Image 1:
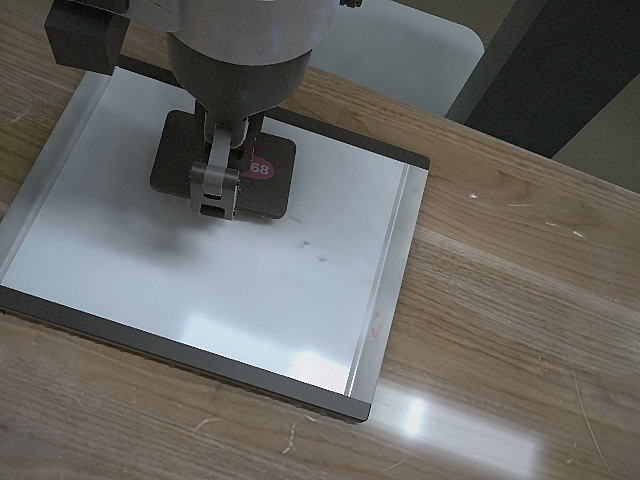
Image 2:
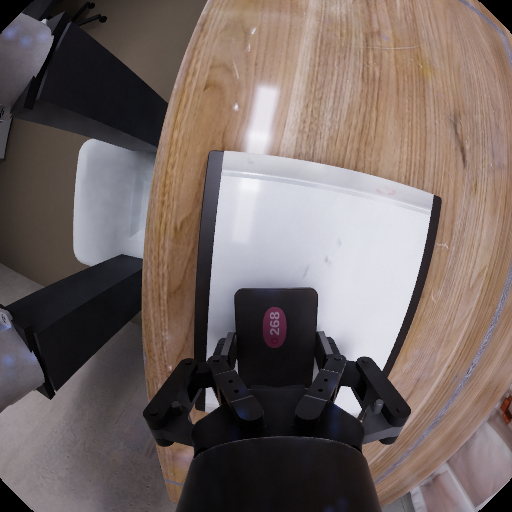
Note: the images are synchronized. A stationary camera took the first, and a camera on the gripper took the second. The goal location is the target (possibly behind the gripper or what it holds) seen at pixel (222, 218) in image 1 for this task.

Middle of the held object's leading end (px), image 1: [225, 166]
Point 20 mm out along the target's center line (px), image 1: [221, 206]
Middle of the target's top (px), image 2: [312, 328]
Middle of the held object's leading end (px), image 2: [276, 342]
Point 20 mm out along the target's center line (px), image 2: [316, 340]
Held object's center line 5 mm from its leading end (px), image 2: [276, 345]
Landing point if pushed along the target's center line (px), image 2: [275, 333]
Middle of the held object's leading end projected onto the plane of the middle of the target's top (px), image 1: [225, 176]
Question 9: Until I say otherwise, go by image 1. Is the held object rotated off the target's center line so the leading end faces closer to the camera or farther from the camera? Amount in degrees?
Farther, 1 degree
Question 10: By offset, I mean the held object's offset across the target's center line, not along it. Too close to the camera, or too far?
Too far.
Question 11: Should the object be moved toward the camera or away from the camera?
toward the camera
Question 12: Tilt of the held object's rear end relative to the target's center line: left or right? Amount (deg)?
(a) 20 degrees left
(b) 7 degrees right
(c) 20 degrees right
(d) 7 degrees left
b
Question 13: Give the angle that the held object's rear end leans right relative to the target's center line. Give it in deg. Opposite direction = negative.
7
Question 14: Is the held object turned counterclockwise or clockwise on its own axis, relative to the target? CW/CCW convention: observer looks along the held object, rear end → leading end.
Counterclockwise
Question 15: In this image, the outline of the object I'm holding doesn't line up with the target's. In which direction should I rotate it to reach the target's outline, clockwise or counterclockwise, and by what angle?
Clockwise, 9°.
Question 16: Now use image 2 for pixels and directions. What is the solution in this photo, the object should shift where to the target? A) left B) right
B
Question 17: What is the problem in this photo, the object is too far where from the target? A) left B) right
A
